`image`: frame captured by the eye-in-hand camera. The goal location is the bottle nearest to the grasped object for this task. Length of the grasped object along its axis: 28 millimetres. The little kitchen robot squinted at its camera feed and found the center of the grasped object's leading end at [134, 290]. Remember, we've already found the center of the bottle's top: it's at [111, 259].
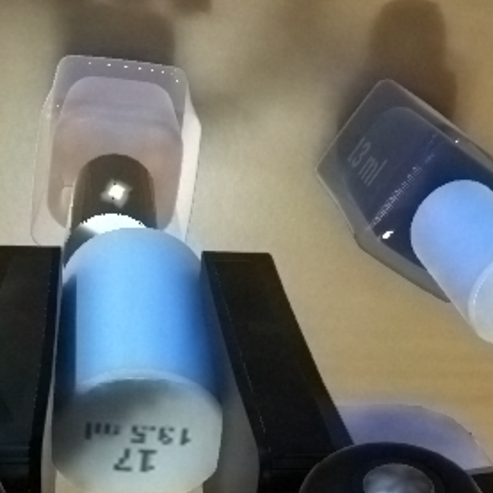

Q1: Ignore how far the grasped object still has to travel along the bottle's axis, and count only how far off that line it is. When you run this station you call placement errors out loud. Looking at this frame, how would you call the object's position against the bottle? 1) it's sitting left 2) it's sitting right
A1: 2
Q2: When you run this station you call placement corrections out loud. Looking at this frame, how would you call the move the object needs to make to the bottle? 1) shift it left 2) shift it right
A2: 1
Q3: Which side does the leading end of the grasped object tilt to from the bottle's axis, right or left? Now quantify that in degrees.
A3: 0°
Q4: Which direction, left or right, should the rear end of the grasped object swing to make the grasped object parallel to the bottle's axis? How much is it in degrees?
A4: 0°
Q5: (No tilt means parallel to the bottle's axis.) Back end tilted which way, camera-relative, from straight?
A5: Away from the camera.
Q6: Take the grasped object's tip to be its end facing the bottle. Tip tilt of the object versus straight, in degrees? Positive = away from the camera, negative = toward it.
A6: -3°
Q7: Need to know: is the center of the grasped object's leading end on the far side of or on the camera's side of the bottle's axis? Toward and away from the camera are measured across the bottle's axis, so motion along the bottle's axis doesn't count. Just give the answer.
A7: camera's side
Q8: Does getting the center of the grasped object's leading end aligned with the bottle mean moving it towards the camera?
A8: no
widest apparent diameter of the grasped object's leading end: 147 px
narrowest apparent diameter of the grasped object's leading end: 124 px
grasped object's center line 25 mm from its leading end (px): [137, 426]
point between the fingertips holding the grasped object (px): [128, 328]
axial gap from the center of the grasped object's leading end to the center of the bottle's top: 13.6 mm
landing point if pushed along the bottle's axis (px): [133, 242]
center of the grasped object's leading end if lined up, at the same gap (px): [109, 308]
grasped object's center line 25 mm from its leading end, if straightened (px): [136, 415]
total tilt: 3°
